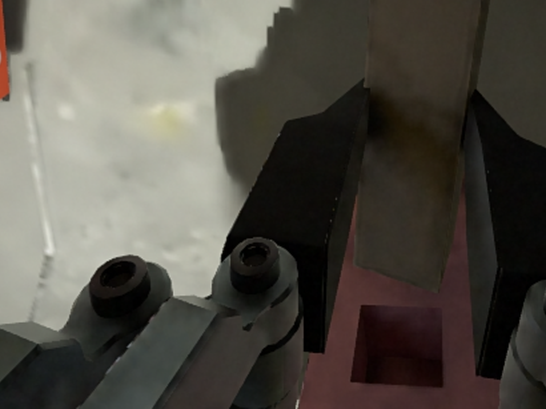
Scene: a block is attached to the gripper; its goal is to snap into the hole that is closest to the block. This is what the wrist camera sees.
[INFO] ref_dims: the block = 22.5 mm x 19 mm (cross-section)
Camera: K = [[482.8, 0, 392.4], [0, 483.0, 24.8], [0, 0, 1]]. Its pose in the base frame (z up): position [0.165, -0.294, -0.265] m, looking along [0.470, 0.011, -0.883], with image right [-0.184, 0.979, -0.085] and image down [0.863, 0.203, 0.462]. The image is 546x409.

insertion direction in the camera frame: [0.06, 0.89, 0.46]
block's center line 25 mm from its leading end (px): [413, 174]
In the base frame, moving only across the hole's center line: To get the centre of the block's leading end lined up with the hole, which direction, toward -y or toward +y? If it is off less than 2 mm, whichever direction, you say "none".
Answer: -y
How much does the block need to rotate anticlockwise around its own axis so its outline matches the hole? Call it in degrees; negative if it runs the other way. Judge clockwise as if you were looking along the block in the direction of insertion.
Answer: 14
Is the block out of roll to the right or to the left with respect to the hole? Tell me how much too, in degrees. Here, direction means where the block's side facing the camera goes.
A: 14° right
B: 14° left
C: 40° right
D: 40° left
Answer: B
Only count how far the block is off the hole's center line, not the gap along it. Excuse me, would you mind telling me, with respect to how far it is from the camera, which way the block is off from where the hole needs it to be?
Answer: Too far from the camera
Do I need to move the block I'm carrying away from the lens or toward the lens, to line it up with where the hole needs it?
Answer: I need to move it toward the lens.
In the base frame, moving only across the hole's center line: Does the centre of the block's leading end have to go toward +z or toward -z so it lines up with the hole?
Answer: +z
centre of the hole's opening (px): [398, 342]
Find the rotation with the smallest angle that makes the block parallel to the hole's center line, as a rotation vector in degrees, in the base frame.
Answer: [-2, 7, 7]
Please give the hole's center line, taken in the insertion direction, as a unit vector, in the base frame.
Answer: [0.97, 0.24, 0.00]
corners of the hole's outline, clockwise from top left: [360, 304], [442, 307], [443, 387], [349, 382]
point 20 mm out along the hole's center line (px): [395, 300]
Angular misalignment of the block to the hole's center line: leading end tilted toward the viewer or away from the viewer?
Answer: toward
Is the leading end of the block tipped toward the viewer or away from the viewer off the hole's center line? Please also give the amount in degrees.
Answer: 6° toward
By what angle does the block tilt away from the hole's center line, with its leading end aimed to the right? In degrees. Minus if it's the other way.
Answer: -8
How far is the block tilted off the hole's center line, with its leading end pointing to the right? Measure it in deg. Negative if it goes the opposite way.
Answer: -8
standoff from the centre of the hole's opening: 35.3 mm
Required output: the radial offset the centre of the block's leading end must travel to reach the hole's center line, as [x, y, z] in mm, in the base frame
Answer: [0.8, -3.2, 3.6]
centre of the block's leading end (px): [405, 252]
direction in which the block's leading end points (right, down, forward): [-0.08, 0.93, 0.35]
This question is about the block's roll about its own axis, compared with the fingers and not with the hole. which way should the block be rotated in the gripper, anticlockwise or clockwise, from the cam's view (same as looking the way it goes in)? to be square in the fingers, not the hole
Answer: anticlockwise
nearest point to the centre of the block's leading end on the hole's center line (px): [391, 263]
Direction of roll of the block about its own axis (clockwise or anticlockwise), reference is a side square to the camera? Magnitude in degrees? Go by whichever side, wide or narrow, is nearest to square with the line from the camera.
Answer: 12° clockwise
